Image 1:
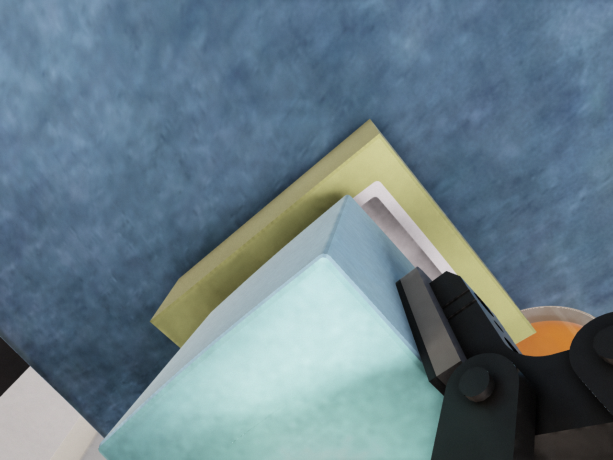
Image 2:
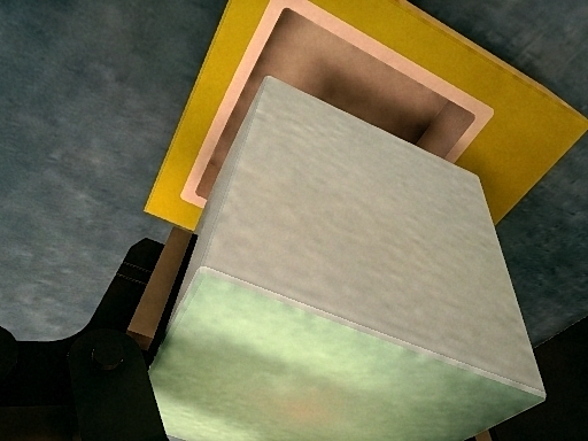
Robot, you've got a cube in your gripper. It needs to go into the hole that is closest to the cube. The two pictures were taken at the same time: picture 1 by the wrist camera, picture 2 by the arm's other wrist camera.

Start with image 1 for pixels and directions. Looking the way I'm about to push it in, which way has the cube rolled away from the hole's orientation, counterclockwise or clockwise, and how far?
Counterclockwise, 2°.
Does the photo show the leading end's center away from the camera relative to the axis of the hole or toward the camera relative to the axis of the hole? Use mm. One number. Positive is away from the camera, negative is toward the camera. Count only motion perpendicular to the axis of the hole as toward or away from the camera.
-7
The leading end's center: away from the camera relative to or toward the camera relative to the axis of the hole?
toward
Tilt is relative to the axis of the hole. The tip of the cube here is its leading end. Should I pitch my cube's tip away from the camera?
No.
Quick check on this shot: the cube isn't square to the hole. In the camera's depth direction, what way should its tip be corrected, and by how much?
Toward the camera, 8°
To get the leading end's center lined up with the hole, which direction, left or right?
right
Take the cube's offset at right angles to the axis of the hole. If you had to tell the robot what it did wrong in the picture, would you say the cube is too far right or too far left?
I'd say it's too far left.
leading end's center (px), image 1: [339, 325]
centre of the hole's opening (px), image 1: [359, 313]
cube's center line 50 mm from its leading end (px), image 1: [326, 419]
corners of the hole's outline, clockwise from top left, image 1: [234, 302], [375, 193], [485, 325], [346, 408]
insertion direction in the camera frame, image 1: [0.05, -0.38, 0.92]
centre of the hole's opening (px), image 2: [326, 157]
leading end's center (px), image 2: [320, 208]
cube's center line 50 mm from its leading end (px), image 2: [309, 336]
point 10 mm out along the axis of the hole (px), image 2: [328, 171]
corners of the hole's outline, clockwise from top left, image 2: [282, 4], [477, 116], [358, 265], [193, 194]
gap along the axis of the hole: 17 mm
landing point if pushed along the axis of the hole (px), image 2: [319, 182]
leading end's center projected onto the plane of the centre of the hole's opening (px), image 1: [338, 301]
